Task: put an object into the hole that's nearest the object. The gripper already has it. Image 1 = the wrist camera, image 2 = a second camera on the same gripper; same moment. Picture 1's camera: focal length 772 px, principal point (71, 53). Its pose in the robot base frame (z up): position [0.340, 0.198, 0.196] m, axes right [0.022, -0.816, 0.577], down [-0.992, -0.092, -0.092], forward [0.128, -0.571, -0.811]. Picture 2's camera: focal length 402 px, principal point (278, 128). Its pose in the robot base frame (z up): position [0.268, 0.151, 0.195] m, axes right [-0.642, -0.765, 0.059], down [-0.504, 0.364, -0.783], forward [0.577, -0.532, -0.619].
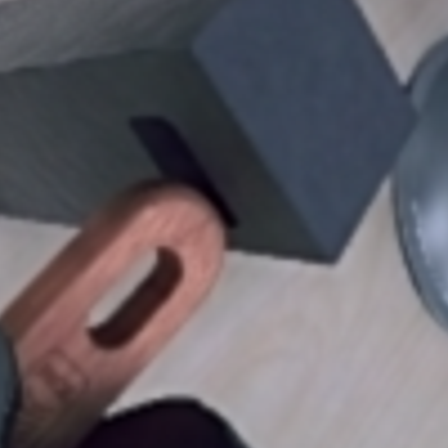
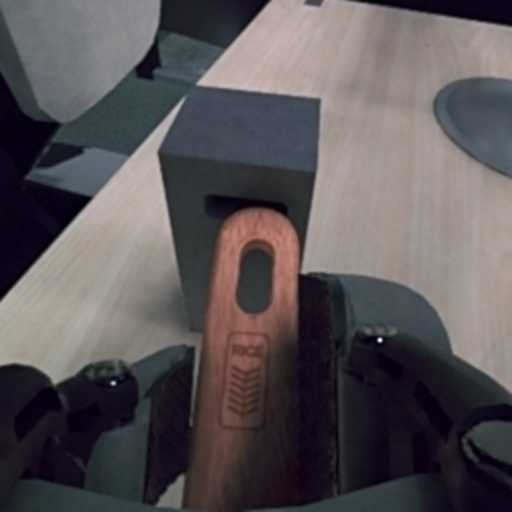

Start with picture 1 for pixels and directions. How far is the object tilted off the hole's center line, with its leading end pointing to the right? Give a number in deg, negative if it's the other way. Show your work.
Leading end at (202, 200)
30 mm back along its center line: (84, 326)
If it were straight, that would be at (104, 334)
The difference has a component of 20.2 px to the left
At about 6.24 px/mm, that's 20.2 / 6.24 = 3.2 mm
Its back end leans asin(3.2 / 30) = 6° that way, so its leading end points to the right
Answer: +6

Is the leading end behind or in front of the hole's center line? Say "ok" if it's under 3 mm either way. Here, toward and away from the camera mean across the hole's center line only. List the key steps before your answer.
Picture 1: leading end at (202, 200), hole at (182, 172)
Picture 2: leading end at (259, 211), hole at (245, 210)
Let g be the gap along the axis, d the offset away from picture 1's camera, and s the offset to the right in picture 1
s ≈ 5.7 mm
In picture 1 it looks 1.7 mm out along the axis: 0.88 g + 0.48 d - 0.01 s = 1.7
In picture 2 it looks 4.4 mm across the axis (right is positive): 0.68 d + 0.73 s = 4.4
Solving: g = 1.8 mm, d = 0.4 mm
Answer: ok

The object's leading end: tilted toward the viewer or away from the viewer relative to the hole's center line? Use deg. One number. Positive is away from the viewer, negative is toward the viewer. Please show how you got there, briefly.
If it were straight, the object would be seen about 62° from end-on
It's seen about 79° from end-on
Its back end leans 79 - 62 = 17° away from the viewer, so its leading end points toward the viewer
Answer: -17

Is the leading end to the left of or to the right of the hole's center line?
Right

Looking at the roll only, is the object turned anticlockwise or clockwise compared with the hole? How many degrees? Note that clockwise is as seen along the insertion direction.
Clockwise, 2°
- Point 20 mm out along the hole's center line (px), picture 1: (119, 255)
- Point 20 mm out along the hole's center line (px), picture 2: (233, 265)
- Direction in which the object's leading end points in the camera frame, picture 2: [0.04, -0.83, 0.56]
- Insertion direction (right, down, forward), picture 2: [0.11, -0.61, 0.78]
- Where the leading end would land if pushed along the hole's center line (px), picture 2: (260, 206)
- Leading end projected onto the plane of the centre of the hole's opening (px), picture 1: (207, 193)

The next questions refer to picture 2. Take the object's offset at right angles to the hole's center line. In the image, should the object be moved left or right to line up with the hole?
Left

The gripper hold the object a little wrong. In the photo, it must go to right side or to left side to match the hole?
Left side
